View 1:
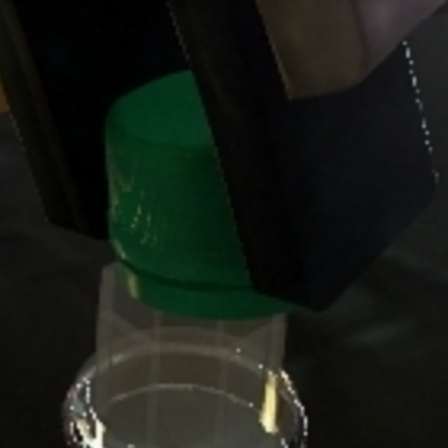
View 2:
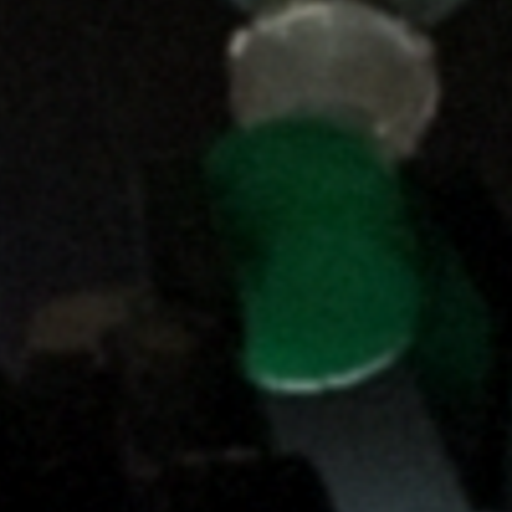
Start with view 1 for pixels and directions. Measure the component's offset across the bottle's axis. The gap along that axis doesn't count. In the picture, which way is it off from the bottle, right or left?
right
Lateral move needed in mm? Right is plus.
-4.6 mm
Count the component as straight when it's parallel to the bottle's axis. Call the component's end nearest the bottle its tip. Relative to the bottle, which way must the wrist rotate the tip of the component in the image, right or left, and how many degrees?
Left, 8 degrees
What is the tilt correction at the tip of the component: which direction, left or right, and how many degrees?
Left, 8°
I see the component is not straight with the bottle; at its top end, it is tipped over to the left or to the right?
It is tipped to the left.
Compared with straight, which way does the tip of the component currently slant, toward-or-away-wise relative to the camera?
Toward the camera
